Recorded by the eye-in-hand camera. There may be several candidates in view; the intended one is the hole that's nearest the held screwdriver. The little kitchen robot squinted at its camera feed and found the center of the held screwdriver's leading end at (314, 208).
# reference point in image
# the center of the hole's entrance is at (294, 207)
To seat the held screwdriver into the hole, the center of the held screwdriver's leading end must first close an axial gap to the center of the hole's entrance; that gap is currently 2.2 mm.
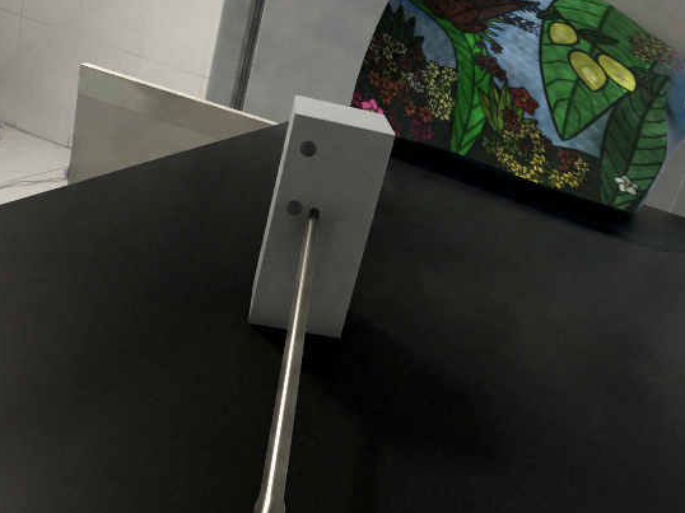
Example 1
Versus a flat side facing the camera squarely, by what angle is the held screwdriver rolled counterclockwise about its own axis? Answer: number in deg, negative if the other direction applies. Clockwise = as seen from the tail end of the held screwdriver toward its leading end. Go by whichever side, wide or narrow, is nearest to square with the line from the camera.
-3
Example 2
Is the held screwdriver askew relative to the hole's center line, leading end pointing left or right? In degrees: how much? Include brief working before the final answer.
Leading end at (314, 208)
50 mm back along its center line: (304, 275)
If it were straight, that would be at (318, 261)
The difference has a component of 15.0 px left
At about 2.88 px/mm, that's 15.0 / 2.88 = 5.2 mm
Its tail end leans asin(5.2 / 50) = 6° that way, so its leading end points right
Answer: 6 degrees right
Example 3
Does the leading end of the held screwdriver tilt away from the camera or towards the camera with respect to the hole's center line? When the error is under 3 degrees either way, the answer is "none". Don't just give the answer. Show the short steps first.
If it were straight, the held screwdriver would be seen about 22° from end-on
It's seen about 28° from end-on
Its tail end leans 28 - 22 = 6° away from the camera, so its leading end points towards the camera
Answer: Towards
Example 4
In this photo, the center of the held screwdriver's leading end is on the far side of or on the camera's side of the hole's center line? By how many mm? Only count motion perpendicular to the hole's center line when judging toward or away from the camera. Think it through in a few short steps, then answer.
Leading end at (314, 208), hole at (294, 207)
Gap along the axis ≈ 2.2 mm
Pushed straight in, it lands at (314, 206)
Its miss has a component of 0.4 px towards the camera
Scale that way ≈ 2.19 px/mm
Offset = 0.4 / 2.19 = 0.2 mm
Answer: 0.2 mm to the camera's side
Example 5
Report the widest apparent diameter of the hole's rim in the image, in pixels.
16
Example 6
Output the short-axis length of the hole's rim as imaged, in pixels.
15
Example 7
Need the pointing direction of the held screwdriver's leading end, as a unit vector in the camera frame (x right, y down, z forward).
[0.02, -0.41, 0.91]
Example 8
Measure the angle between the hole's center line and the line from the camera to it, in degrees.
22
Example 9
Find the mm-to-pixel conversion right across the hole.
2.4
